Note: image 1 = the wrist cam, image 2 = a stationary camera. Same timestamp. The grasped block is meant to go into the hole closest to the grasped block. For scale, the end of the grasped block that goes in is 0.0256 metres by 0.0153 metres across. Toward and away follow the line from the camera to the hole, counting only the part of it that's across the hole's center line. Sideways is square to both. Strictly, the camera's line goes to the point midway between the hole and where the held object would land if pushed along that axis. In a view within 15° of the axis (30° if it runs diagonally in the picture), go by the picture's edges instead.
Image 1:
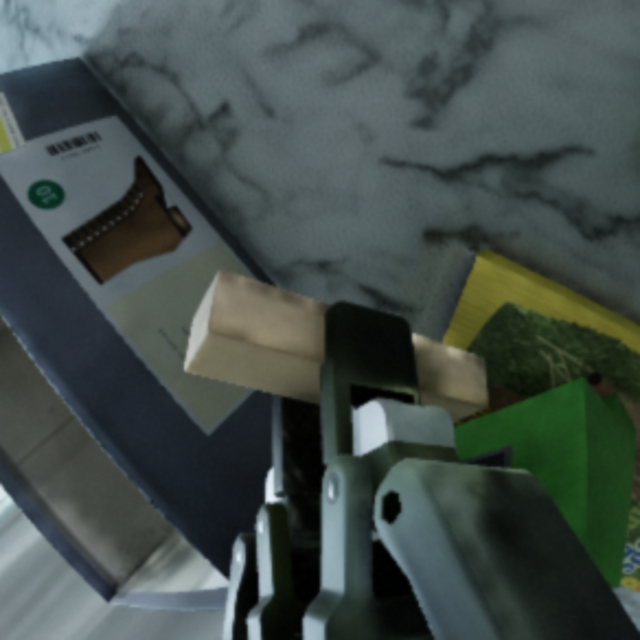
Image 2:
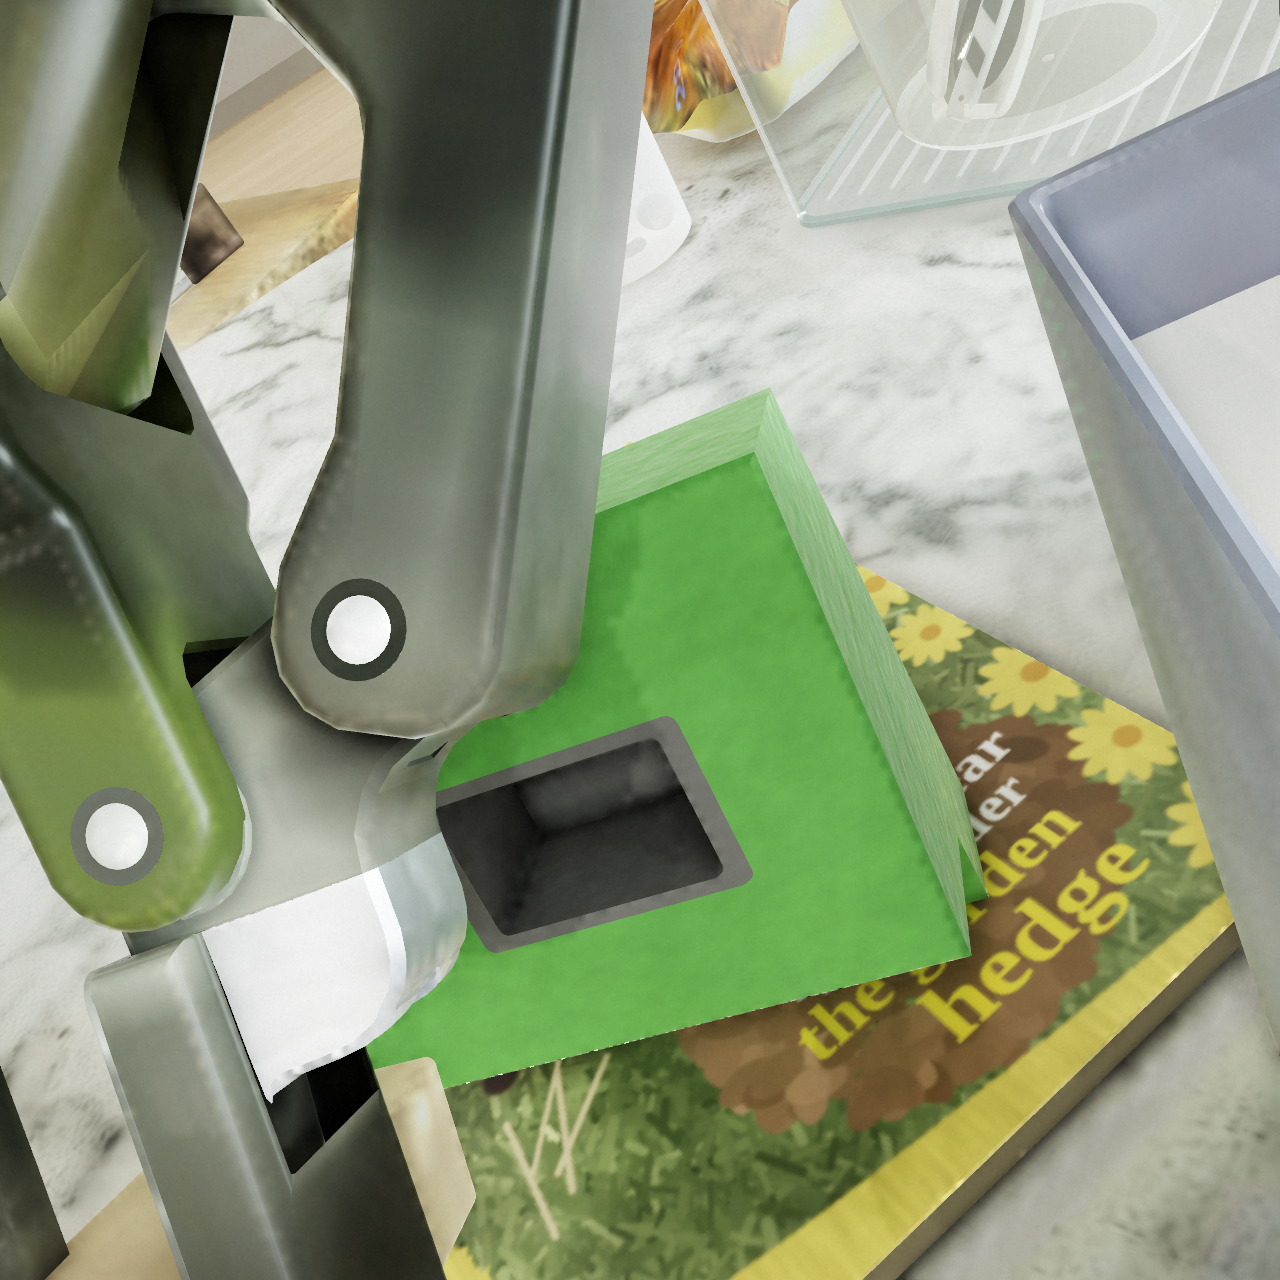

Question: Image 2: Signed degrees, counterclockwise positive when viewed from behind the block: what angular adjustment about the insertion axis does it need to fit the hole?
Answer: +6
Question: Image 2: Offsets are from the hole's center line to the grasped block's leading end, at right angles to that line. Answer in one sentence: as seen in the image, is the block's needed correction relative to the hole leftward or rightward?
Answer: Its needed correction is rightward.
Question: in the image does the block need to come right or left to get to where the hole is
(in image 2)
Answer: right
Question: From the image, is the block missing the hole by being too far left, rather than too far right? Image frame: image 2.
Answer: Yes
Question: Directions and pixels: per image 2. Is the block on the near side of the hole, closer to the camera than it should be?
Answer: No
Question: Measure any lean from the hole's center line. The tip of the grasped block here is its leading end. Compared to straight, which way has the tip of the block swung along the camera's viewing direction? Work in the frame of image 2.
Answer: Away from the camera
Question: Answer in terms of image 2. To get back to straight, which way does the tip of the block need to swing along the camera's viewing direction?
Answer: Toward the camera
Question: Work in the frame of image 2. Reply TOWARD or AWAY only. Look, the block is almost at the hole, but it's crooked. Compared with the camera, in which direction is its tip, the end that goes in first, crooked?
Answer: AWAY
